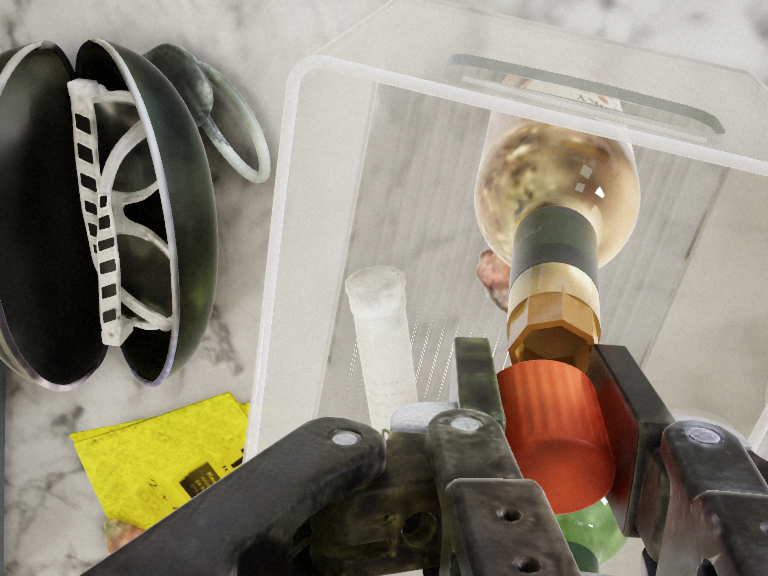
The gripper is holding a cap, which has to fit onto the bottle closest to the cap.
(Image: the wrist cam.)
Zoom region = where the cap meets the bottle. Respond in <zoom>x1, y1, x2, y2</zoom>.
<zoom>400, 260, 690, 550</zoom>
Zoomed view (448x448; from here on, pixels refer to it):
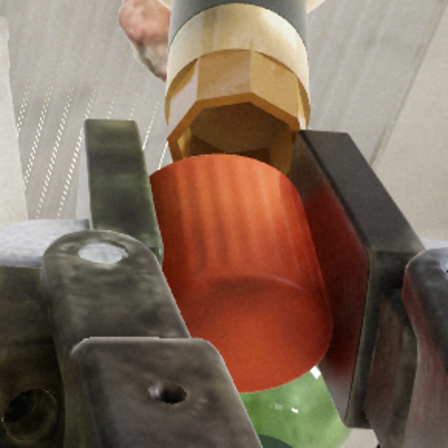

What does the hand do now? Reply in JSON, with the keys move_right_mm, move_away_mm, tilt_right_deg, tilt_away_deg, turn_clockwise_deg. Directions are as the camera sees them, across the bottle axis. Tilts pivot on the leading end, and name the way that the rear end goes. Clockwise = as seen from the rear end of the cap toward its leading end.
{"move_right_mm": 2.7, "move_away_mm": -4.0, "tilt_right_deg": -9, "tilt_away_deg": -11, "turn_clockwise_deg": 0}

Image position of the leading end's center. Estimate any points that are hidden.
(213, 216)

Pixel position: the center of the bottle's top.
(236, 151)

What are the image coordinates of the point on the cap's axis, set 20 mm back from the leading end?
(234, 340)

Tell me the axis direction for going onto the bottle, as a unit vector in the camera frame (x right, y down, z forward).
[0.19, -0.47, 0.86]

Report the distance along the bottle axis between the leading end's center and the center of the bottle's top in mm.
9.3 mm

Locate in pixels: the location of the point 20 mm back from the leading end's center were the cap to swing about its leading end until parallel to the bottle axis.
(209, 317)

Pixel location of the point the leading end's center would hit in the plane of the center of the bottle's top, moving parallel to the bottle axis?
(215, 175)
